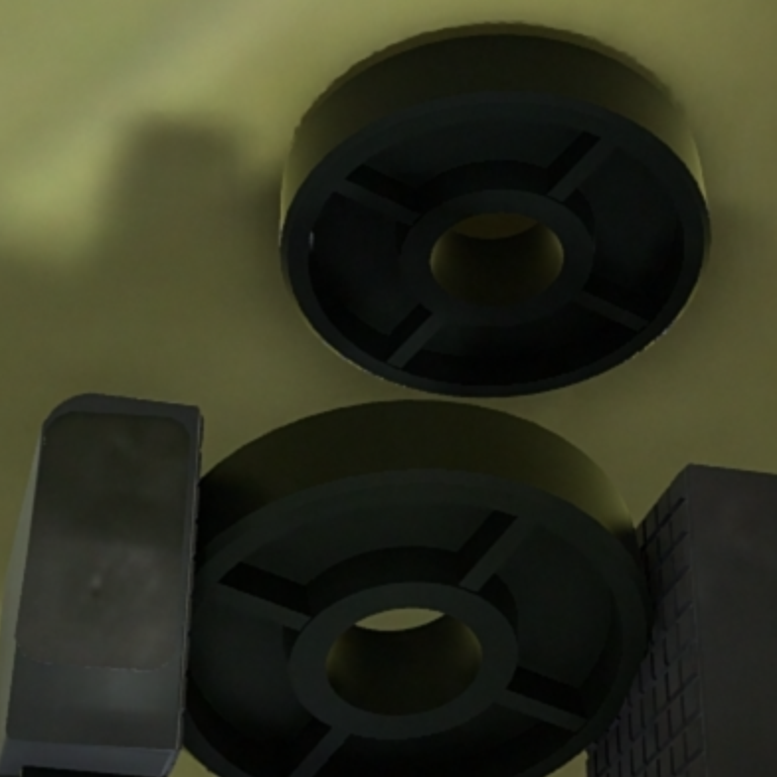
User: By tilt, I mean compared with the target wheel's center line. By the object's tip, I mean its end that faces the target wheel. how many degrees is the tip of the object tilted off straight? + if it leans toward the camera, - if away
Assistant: -7°
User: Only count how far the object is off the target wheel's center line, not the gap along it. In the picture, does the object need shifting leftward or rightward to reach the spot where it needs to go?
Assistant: It needs shifting rightward.
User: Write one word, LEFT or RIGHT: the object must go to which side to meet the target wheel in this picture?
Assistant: RIGHT
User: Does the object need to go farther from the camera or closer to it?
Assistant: Closer to the camera, by 2.2 mm.
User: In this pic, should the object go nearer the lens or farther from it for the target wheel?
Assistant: Nearer
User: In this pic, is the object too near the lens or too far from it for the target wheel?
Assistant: Too far
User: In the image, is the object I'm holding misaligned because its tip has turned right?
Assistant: No
